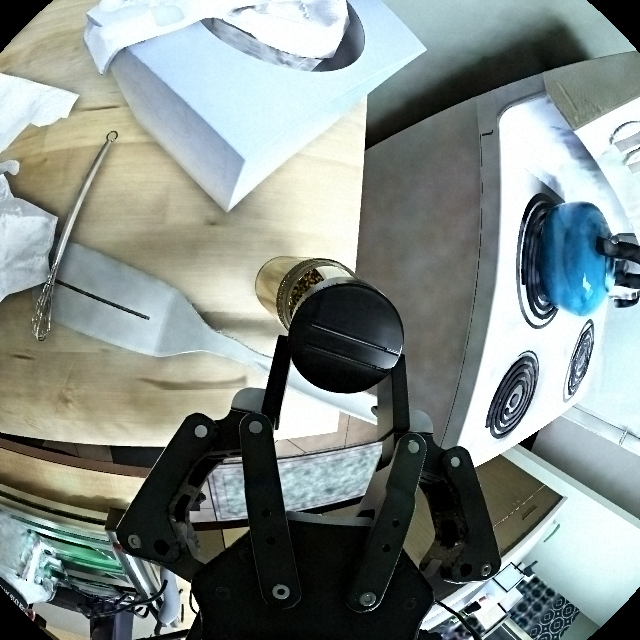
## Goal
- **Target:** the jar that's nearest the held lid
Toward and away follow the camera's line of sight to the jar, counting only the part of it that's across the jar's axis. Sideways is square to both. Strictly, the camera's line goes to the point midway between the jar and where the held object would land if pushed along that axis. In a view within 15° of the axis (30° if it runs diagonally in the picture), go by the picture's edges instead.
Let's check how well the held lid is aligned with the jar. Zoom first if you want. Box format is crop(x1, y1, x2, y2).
crop(220, 220, 450, 450)
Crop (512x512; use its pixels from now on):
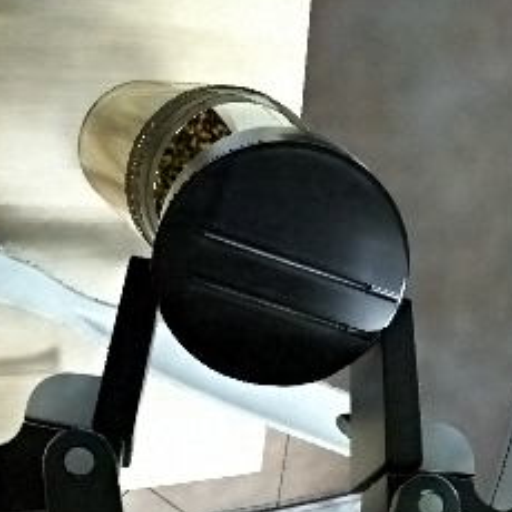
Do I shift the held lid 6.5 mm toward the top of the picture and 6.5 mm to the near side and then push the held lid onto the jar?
No. Tilt the held lid's rear end 11.7 degrees toward the top of the picture and 17.2 degrees to the far side, pivoting on its leading end. Then make that move, and guide it straight on.
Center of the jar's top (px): (241, 190)
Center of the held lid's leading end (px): (274, 241)
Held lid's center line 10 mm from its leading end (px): (278, 256)
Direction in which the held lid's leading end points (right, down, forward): [-0.01, -0.27, 0.96]
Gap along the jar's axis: 12.6 mm
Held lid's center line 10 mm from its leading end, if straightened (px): (295, 253)
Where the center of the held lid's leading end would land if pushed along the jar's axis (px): (250, 227)
